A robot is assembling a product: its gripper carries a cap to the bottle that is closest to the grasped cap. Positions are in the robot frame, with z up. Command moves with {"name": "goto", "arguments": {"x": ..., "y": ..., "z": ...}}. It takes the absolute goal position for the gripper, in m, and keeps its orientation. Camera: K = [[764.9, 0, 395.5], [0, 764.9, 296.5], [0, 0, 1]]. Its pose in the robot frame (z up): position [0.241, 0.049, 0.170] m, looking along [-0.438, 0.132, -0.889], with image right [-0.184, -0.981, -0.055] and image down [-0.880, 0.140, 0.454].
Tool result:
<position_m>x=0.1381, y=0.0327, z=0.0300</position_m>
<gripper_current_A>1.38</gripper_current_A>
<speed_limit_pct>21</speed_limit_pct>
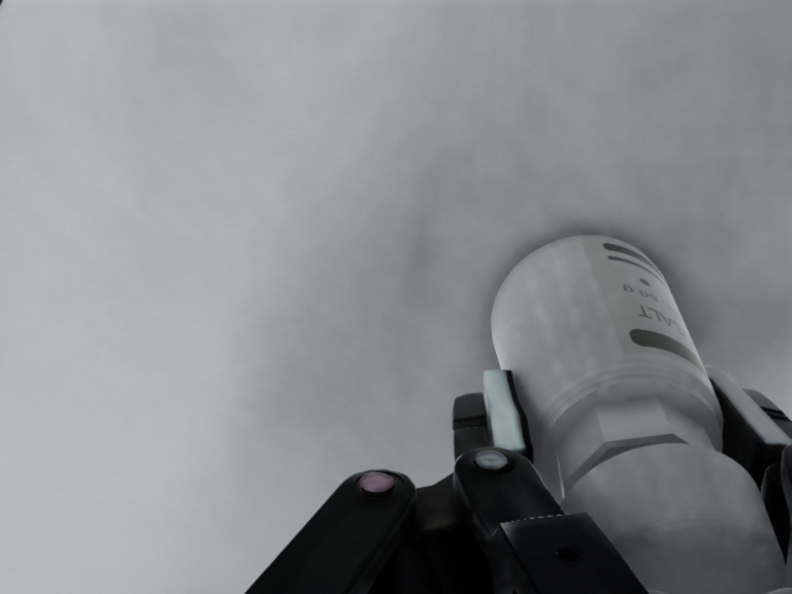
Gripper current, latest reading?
1.38 A
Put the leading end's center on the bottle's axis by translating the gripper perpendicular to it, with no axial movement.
{"name": "goto", "arguments": {"x": 0.1357, "y": 0.0325, "z": 0.0300}}
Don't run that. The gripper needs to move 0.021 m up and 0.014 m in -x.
{"name": "goto", "arguments": {"x": 0.1241, "y": 0.0327, "z": 0.0510}}
